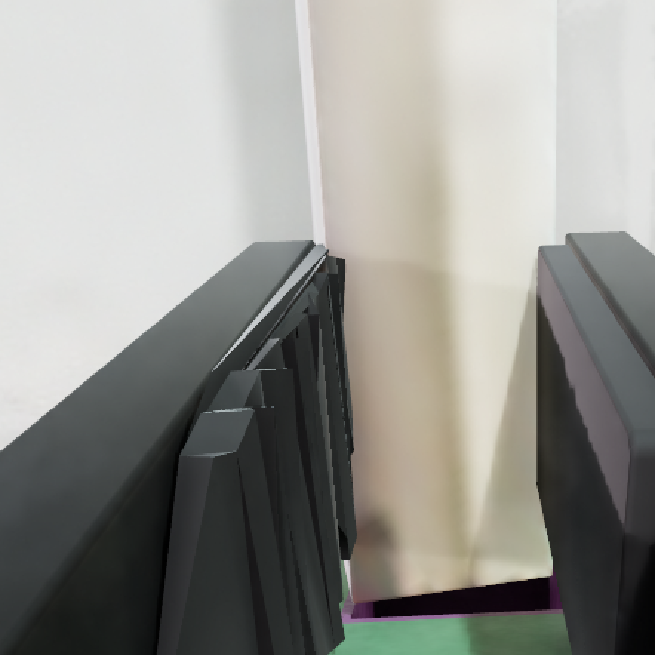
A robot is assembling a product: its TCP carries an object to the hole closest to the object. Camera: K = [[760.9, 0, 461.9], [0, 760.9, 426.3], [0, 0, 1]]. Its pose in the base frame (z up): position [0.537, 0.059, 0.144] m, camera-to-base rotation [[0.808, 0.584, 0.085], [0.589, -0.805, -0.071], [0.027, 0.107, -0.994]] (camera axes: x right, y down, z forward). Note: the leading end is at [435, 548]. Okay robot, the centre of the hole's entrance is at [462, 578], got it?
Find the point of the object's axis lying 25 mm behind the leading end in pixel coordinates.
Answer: [427, 360]
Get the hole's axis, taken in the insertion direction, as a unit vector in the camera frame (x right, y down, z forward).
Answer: [0.04, 0.99, 0.11]
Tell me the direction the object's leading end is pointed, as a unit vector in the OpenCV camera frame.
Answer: [0.03, 0.96, 0.28]
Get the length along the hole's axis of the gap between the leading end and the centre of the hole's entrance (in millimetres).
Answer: 4.5
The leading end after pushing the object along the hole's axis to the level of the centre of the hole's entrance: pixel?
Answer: [436, 581]
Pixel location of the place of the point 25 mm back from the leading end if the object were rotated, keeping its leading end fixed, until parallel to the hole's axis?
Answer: [426, 356]
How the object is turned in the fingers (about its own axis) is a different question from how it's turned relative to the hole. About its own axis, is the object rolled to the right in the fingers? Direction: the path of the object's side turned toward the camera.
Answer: yes
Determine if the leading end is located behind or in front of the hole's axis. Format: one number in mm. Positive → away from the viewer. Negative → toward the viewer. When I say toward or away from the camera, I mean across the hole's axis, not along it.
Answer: -0.7
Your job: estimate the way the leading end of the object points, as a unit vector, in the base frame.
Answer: [0.60, -0.78, -0.18]
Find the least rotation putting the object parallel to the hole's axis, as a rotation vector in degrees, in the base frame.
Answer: [-8, -6, 0]
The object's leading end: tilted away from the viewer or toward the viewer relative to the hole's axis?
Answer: away
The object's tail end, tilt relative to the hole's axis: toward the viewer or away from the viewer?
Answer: toward
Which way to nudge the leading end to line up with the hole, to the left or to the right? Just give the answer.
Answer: right
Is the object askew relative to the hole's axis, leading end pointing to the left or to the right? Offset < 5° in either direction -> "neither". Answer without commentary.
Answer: neither
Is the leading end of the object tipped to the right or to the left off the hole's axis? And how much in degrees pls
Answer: 0.4° left
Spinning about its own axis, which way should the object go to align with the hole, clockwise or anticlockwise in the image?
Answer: It should go clockwise.
